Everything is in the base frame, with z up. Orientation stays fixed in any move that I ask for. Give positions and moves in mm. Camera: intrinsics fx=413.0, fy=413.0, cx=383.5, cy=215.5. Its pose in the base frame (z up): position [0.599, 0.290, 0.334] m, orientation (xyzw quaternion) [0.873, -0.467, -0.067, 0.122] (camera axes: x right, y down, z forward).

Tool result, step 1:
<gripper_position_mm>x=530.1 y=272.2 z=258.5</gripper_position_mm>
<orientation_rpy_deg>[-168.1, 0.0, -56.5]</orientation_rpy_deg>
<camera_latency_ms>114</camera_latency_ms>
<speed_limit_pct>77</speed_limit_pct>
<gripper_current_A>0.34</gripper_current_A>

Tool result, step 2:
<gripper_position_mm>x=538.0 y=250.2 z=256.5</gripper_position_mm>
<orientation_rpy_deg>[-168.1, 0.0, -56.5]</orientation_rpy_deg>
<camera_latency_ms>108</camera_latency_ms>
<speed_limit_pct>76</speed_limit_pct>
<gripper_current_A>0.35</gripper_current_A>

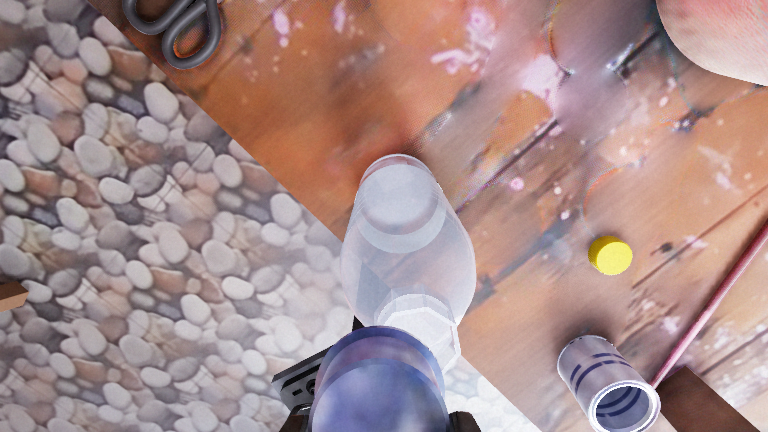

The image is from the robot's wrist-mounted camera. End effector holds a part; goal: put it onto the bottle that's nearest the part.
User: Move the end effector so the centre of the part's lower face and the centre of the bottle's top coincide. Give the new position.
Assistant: x=542.9 y=239.8 z=234.9
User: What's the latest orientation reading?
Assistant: [-168.1, 0.0, -56.5]
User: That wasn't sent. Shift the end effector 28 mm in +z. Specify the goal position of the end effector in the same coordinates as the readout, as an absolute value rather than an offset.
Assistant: x=538.0 y=250.2 z=284.5
